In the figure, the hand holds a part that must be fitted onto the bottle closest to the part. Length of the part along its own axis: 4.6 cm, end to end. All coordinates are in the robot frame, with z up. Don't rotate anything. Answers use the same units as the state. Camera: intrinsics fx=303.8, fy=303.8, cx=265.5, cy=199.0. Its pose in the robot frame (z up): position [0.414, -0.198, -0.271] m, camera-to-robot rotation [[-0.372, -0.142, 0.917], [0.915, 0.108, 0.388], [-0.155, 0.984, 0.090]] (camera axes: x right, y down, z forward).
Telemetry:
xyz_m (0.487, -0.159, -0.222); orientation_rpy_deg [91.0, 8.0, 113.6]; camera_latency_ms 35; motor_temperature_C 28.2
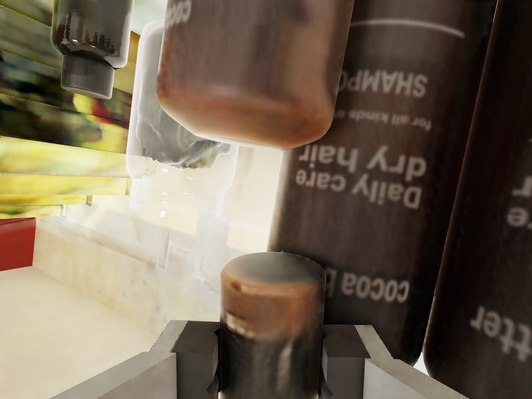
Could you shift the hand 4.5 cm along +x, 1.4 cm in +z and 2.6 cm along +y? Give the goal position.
(0.532, -0.133, -0.208)
